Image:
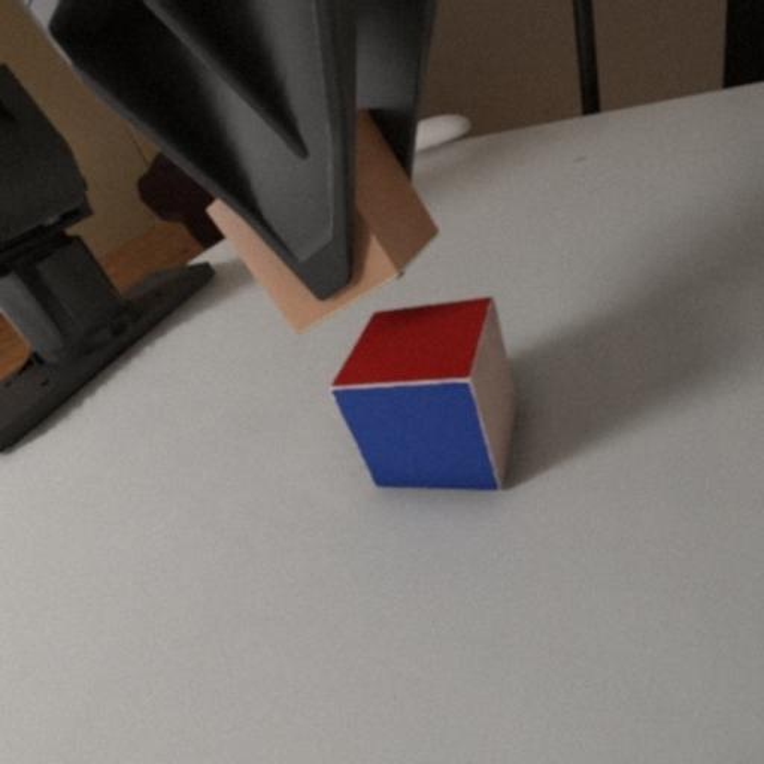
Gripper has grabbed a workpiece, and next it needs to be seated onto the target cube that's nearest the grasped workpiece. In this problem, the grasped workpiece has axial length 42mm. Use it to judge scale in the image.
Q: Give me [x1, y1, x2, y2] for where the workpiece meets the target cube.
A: [210, 120, 580, 490]
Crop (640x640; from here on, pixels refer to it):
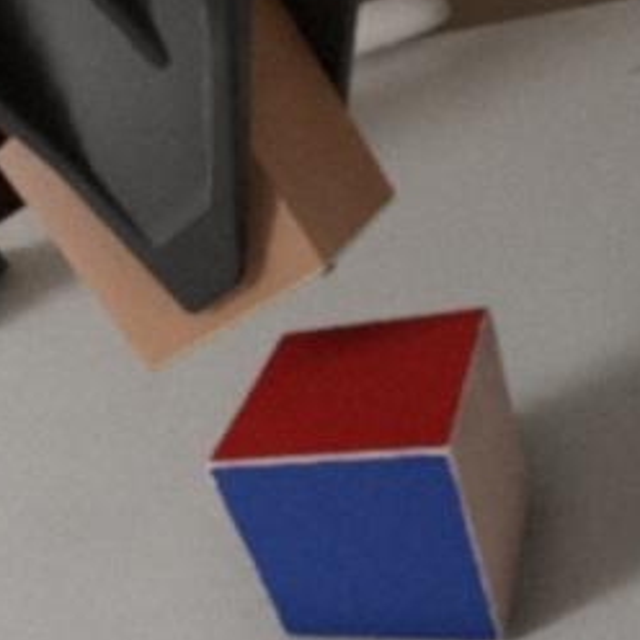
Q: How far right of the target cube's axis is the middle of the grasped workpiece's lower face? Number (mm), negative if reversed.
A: -5.9
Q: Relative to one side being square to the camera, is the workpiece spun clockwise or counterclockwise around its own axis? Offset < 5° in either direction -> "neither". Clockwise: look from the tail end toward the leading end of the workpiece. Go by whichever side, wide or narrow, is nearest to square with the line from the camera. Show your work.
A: Across its leading end, its midline runs from [202, 333] to [373, 230]
Square to the camera, that would run from [188, 348] to [377, 220]
So it's rolled about 30° clockwise
Answer: clockwise
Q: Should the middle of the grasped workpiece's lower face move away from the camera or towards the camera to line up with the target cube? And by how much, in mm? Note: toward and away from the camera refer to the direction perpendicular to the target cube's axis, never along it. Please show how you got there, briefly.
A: Leading end at [281, 285], target cube at [352, 381]
Gap along the axis ≈ 13.3 mm
Pushed straight on, it lands at [305, 350]
Its miss has a component of 44.9 px away from the camera
Scale that way ≈ 2.78 px/mm
Offset = 44.9 / 2.78 = 16.2 mm
Answer: 16.2 mm towards
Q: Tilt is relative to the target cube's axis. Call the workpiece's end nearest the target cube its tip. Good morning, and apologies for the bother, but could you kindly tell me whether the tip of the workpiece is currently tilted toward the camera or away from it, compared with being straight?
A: Toward
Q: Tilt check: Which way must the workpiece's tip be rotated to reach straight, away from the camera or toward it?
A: The tip must be rotated 17° away from the camera.
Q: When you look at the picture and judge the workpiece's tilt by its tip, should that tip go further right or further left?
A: The tip should go further left.
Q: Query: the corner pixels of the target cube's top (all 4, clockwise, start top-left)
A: [280, 331], [491, 303], [451, 449], [201, 465]
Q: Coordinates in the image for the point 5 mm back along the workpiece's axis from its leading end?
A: [265, 260]
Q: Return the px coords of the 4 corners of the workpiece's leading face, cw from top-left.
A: [152, 378], [244, 295], [404, 197], [335, 271]
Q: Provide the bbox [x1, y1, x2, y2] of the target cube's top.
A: [201, 303, 491, 465]
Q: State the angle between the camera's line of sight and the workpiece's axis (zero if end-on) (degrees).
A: 84
